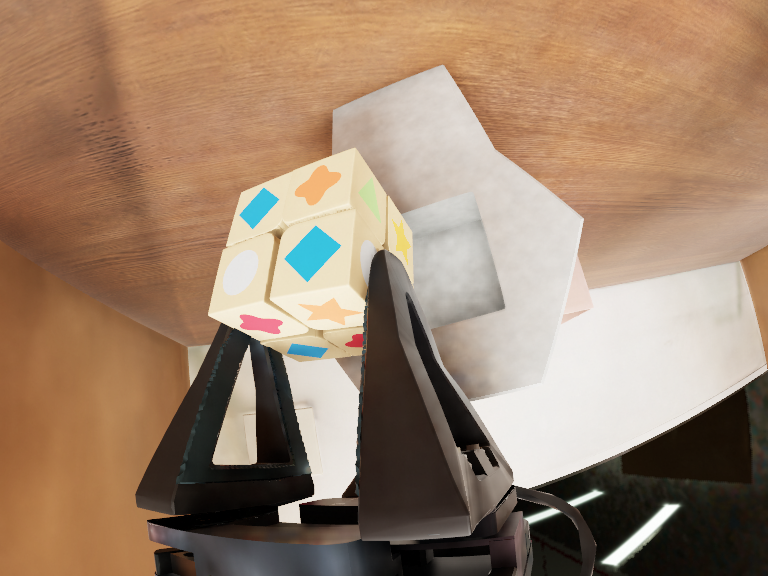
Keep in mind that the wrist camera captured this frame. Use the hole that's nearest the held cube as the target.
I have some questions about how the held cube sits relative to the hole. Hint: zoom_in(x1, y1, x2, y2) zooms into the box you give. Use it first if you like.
zoom_in(200, 100, 620, 520)
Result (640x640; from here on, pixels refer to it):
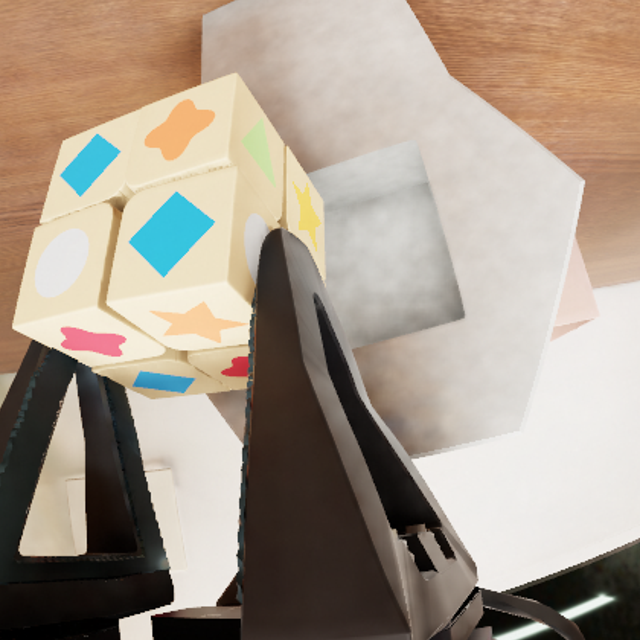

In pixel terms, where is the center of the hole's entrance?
(348, 250)

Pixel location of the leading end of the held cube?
(237, 300)

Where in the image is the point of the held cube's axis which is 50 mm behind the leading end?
(119, 195)

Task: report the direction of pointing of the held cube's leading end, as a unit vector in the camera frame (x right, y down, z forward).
[0.41, 0.43, 0.81]

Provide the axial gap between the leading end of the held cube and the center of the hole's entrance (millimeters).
13.3 mm

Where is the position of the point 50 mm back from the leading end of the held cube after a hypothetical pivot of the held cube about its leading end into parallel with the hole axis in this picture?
(116, 246)

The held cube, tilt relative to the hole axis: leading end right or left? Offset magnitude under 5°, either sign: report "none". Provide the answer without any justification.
none

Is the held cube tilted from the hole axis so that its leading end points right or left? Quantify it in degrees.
right, 1°

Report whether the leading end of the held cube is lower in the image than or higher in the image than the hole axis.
lower

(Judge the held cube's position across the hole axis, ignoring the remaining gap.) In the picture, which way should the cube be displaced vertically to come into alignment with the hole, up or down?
Up

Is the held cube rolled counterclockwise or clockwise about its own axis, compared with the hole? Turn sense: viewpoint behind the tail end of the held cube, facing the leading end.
clockwise

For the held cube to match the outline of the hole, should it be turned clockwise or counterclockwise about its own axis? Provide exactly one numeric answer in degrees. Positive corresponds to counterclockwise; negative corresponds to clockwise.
5

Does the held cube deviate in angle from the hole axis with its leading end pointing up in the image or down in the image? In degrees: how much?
down, 13°

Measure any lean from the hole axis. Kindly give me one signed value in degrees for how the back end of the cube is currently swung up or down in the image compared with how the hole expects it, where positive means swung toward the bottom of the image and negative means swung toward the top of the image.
-13°
